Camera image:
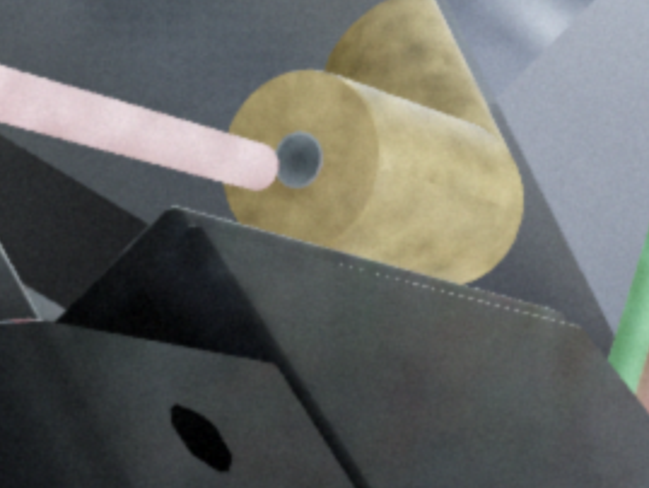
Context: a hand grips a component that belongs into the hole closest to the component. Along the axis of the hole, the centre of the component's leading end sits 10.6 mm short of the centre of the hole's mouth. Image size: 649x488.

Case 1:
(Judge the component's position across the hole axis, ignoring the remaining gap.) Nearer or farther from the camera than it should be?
nearer
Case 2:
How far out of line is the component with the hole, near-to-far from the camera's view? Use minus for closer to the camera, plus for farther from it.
-1.6 mm
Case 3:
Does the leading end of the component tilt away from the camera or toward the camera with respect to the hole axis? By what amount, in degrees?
0°
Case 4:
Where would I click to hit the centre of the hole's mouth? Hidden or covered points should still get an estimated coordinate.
(297, 159)
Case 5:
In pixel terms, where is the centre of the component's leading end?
(258, 167)
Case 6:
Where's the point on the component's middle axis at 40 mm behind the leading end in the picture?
(57, 109)
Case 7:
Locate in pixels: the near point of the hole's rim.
(319, 165)
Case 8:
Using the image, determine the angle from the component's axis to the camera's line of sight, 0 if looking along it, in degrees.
35°
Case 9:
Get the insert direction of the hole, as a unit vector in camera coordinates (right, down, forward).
[0.68, 0.23, 0.69]
